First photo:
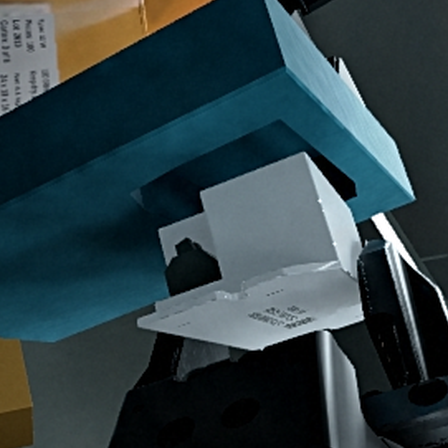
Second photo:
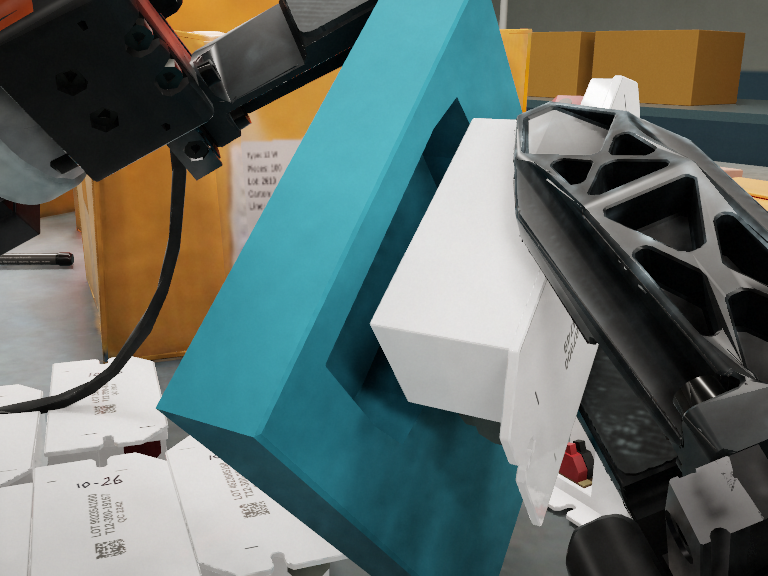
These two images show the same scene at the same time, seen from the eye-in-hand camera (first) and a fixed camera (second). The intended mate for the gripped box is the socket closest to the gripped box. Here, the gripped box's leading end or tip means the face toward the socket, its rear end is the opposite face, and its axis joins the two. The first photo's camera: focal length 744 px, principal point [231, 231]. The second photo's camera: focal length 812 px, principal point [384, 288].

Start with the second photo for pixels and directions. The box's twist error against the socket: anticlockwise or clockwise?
The twist error is clockwise.

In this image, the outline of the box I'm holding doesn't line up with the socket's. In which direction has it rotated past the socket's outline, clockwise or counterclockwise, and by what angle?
Clockwise, 6.4°.

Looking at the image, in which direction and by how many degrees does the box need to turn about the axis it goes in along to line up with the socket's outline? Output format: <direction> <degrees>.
counterclockwise 6.4

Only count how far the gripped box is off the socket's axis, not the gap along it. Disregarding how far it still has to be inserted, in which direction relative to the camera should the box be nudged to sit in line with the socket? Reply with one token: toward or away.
toward

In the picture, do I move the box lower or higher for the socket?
Move it lower in the picture.
